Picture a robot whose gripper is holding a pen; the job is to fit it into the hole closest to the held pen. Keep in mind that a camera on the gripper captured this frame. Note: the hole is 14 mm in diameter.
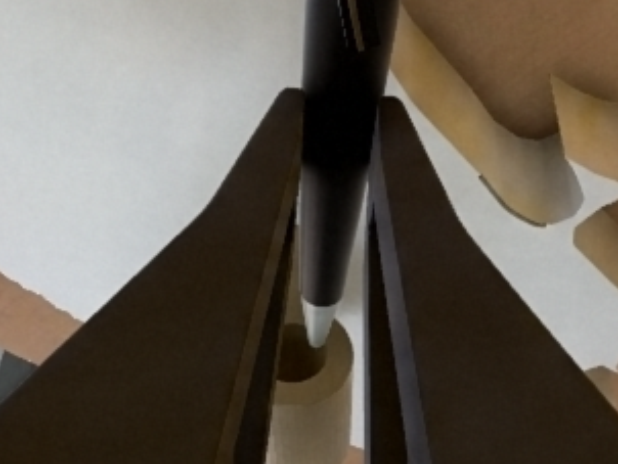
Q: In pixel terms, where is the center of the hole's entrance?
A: (292, 352)

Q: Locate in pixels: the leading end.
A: (316, 343)

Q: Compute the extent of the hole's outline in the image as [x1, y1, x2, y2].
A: [256, 323, 327, 382]

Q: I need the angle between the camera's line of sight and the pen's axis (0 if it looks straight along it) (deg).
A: 30.0°

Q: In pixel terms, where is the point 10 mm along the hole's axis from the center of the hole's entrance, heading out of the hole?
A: (290, 326)

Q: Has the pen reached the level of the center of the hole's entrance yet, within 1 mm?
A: yes

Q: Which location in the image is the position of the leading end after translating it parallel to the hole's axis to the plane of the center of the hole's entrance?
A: (316, 344)

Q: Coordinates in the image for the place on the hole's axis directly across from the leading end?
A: (292, 351)

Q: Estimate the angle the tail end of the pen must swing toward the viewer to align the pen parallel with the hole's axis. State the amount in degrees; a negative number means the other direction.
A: -1.5

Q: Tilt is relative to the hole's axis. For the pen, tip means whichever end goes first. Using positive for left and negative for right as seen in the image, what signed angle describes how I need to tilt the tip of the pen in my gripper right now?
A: -3.4°

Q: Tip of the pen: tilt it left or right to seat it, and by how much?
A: Right by 3.4°

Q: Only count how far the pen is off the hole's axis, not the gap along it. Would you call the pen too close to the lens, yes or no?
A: No

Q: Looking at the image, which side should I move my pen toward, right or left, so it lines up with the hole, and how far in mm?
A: Left, 5 mm

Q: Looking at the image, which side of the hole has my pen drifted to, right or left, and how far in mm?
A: Right, 5 mm
